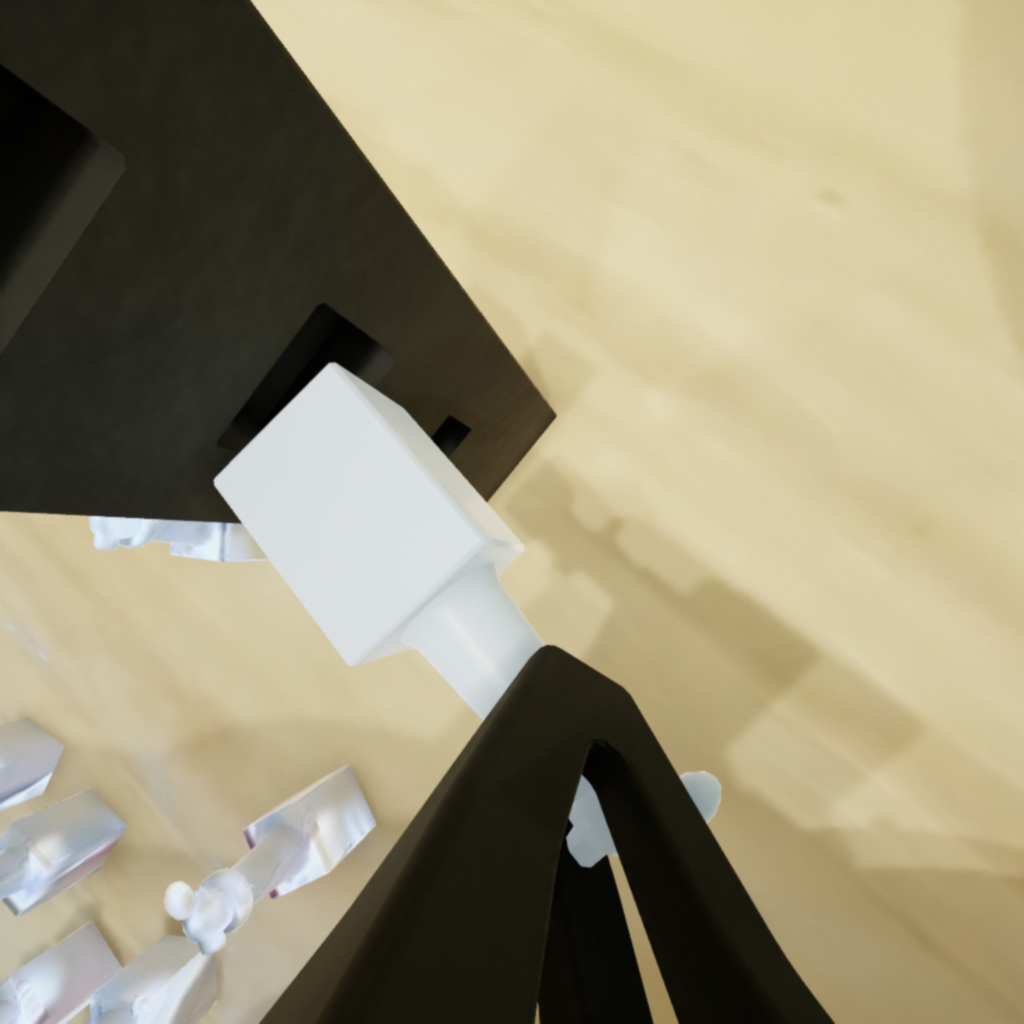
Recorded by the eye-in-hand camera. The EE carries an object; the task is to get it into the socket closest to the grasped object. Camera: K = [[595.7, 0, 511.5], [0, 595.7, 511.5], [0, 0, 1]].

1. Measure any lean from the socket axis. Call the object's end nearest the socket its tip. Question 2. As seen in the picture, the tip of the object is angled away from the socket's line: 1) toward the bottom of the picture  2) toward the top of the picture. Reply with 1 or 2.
2

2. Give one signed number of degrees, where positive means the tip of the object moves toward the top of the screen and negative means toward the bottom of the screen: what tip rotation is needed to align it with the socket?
-8

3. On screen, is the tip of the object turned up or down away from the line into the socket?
up

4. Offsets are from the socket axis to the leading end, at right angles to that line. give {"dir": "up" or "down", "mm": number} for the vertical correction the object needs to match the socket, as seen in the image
{"dir": "up", "mm": 5}

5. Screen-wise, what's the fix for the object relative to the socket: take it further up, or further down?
Take it further up on the screen.

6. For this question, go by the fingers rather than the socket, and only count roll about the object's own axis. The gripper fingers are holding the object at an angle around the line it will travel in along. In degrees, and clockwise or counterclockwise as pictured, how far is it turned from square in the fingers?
22 degrees, clockwise

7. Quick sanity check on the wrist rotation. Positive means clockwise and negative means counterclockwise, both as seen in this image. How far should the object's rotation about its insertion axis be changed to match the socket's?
-2°
